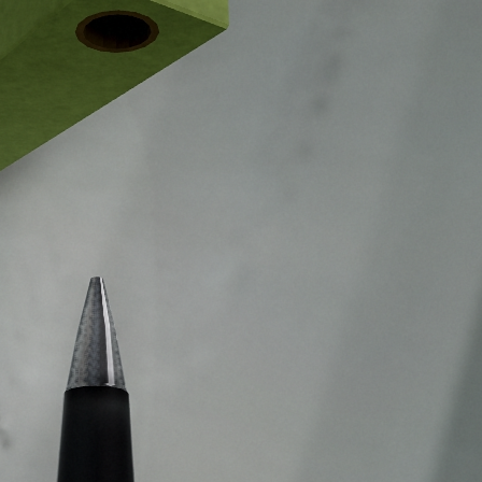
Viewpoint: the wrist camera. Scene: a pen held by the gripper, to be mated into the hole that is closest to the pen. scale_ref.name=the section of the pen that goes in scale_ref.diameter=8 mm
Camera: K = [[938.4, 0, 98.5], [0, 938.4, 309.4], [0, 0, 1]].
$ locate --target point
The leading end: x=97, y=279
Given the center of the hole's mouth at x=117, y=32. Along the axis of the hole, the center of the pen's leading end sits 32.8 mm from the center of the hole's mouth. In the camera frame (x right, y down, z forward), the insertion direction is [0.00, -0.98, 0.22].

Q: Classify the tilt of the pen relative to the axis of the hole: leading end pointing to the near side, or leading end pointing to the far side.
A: Far side
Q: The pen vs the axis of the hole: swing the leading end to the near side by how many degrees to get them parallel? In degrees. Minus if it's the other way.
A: 7
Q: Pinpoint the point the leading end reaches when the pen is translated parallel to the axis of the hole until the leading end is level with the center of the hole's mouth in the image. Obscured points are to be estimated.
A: x=96, y=42
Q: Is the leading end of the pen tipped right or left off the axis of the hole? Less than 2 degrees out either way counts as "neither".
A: neither
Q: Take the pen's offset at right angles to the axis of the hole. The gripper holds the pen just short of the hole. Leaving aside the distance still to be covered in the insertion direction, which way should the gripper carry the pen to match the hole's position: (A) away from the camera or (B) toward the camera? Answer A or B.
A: B
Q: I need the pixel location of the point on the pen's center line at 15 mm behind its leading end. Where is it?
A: x=96, y=394
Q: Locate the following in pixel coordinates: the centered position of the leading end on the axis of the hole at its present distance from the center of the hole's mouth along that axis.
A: x=119, y=273
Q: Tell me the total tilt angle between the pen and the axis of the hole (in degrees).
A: 7
